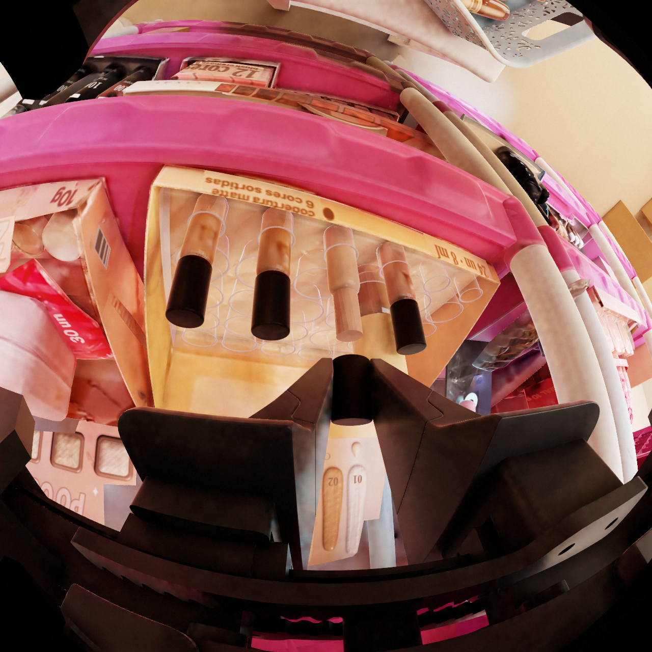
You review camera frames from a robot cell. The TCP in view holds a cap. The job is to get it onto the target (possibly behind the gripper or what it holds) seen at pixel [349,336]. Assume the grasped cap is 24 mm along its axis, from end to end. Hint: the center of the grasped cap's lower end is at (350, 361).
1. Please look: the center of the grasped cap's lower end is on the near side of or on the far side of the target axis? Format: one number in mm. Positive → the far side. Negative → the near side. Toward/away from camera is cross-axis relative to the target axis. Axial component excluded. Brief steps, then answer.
Leading end at (350, 361), target at (349, 336)
Gap along the axis ≈ 12.2 mm
Pushed straight on, it lands at (347, 333)
Its miss has a component of 3.2 px to the near side
Scale that way ≈ 1.08 px/mm
Offset = 3.2 / 1.08 = 3.0 mm
So: -3.0
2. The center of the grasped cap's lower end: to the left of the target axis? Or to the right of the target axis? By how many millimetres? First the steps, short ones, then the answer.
Leading end at (350, 361), target at (349, 336)
Gap along the axis ≈ 12.2 mm
Pushed straight on, it lands at (347, 333)
Its miss has a component of 1.3 px left
Scale that way ≈ 2.47 px/mm
Offset = 1.3 / 2.47 = 0.5 mm
So: Left, 0.5 mm
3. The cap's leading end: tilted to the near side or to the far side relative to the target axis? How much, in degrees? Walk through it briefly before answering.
Leading end at (350, 361)
20 mm back along its center line: (351, 412)
If it were straight, that would be at (355, 412)
The difference has a component of 0.5 px to the near side
At about 0.5 px/mm, that's 0.5 / 0.5 = 1.0 mm
Its tail end leans asin(1.0 / 20) = 3° that way, so its leading end points to the far side
So: Far side, 3 degrees
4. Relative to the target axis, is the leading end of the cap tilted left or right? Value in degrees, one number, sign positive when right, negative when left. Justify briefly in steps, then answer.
Leading end at (350, 361)
20 mm back along its center line: (351, 412)
If it were straight, that would be at (355, 412)
The difference has a component of 3.6 px left
At about 2.8 px/mm, that's 3.6 / 2.8 = 1.3 mm
Its tail end leans asin(1.3 / 20) = 4° that way, so its leading end points right
So: 4
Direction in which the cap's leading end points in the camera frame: [0.01, -0.86, 0.51]
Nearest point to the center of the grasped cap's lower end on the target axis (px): (352, 364)
